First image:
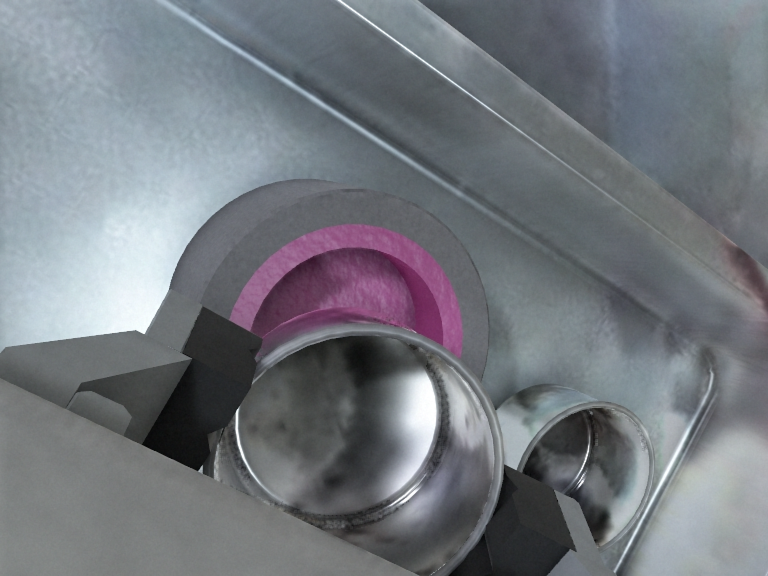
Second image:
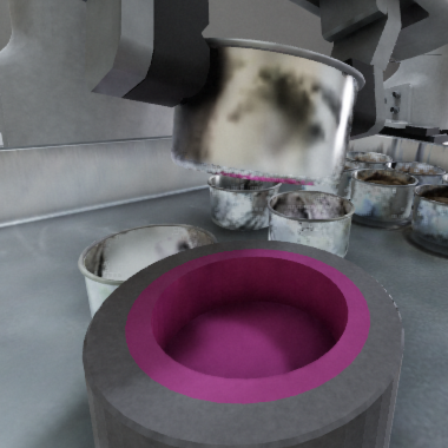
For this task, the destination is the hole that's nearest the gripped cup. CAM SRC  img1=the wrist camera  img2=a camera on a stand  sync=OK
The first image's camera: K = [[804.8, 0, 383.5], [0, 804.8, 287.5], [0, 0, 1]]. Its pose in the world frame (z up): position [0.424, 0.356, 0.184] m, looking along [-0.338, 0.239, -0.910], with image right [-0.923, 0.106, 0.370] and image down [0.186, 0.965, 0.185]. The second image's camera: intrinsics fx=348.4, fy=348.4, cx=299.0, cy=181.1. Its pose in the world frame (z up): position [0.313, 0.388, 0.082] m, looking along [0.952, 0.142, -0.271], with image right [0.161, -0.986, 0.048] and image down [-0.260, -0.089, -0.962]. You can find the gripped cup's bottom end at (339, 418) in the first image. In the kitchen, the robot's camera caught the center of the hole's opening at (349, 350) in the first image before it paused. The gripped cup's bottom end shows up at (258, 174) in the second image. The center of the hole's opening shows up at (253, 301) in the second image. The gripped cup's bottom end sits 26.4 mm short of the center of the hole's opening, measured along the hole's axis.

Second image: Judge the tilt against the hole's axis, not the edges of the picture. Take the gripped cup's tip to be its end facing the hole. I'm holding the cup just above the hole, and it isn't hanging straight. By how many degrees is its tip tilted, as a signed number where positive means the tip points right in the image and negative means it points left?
-6°

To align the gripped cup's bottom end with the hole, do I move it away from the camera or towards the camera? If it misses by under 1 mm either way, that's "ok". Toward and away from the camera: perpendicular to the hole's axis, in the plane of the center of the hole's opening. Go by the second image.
towards

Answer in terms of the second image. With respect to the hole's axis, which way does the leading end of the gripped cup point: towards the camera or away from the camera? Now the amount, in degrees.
towards, 11°
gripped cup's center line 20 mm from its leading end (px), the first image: (355, 463)
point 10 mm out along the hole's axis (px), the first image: (367, 363)
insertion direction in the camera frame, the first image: [-0.37, -0.18, 0.91]
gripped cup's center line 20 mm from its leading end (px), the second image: (269, 88)
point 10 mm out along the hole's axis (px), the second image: (253, 261)
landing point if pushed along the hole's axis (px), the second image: (256, 274)
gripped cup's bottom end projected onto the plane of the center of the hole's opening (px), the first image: (297, 374)

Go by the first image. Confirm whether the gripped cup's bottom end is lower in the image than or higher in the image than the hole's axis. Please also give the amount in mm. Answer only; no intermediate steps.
lower, 3.8 mm

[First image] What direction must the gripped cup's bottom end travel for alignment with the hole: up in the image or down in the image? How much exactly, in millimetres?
up, 3.8 mm

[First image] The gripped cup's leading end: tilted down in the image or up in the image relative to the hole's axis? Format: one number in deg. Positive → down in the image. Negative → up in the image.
2

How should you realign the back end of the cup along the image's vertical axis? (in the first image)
Tilt it down
